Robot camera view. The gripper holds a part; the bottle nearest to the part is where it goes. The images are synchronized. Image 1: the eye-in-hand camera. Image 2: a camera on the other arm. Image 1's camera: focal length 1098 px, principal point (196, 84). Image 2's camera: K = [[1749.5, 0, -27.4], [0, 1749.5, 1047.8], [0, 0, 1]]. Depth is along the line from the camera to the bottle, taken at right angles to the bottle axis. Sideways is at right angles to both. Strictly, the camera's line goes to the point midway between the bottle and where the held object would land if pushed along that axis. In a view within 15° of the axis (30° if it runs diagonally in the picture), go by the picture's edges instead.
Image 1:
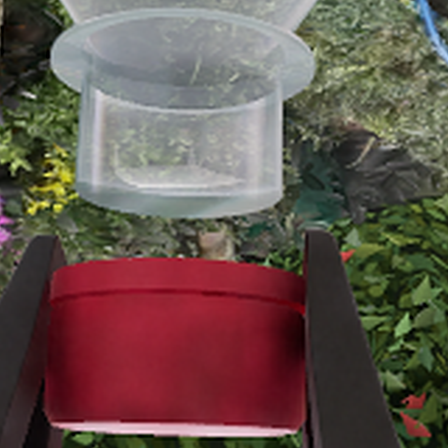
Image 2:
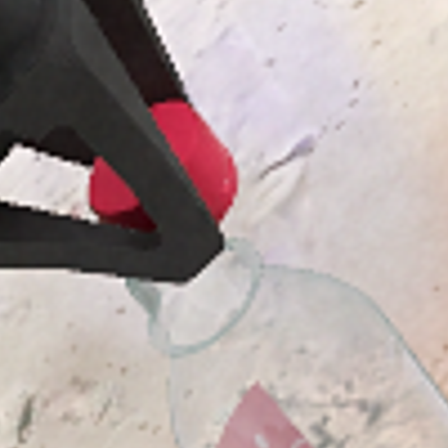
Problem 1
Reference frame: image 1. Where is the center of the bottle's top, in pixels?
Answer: (178, 193)

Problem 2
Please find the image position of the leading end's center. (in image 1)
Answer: (179, 281)

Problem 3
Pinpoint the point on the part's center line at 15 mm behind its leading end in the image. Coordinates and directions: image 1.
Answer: (175, 405)

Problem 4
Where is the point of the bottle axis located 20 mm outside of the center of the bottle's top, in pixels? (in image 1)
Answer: (171, 363)

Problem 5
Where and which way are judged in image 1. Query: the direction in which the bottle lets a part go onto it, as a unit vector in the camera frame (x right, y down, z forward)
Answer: [0.03, -0.94, 0.35]

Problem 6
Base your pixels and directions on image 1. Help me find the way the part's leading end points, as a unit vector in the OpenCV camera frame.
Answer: [0.03, -0.94, 0.33]

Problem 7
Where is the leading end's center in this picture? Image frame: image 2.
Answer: (180, 210)

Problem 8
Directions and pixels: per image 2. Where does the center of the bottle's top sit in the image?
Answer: (167, 254)

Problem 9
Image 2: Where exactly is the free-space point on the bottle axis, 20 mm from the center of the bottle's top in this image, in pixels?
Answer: (121, 198)

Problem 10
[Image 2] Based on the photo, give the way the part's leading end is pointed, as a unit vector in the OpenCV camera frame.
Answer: [0.61, 0.35, 0.71]

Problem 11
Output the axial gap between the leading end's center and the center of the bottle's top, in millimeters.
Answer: 9 mm

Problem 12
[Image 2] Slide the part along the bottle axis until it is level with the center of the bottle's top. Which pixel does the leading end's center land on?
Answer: (200, 235)

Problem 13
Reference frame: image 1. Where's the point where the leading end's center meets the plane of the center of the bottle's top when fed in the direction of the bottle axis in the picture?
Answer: (181, 212)

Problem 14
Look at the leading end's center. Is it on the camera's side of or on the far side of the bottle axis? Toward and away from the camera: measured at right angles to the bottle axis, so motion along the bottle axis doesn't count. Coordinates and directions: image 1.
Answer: far side

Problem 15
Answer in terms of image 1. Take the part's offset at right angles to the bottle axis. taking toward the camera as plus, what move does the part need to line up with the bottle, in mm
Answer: +9 mm

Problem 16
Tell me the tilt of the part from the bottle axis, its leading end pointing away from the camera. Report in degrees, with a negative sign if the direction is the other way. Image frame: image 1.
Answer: -1
